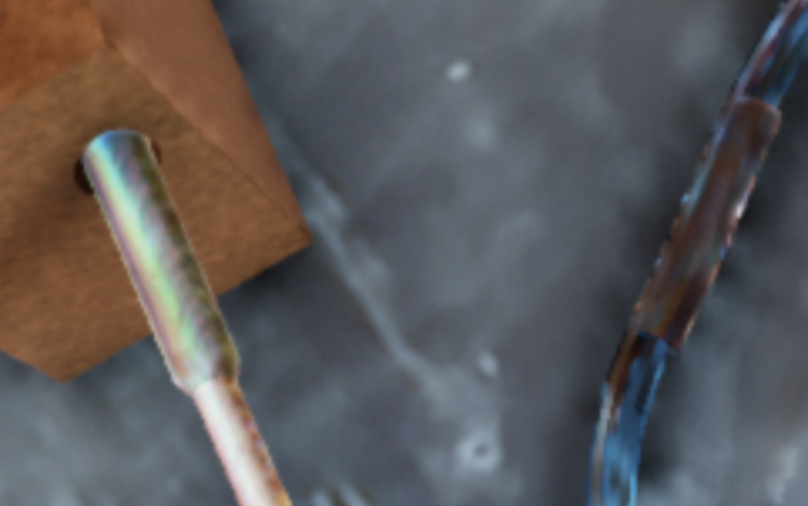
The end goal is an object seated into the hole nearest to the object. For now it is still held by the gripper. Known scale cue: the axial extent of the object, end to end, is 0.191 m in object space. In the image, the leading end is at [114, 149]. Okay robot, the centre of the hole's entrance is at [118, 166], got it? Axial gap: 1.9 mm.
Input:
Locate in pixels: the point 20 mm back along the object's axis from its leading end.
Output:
[172, 288]
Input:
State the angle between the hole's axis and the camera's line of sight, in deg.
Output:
58
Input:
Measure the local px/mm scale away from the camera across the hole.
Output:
4.5
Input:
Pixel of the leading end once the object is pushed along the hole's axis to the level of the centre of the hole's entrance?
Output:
[108, 136]
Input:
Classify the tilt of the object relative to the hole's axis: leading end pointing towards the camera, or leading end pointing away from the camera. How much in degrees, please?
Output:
1 degree towards
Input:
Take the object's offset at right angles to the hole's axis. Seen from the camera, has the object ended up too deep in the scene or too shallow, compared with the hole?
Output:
Too shallow
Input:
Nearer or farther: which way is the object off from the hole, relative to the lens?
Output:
Nearer
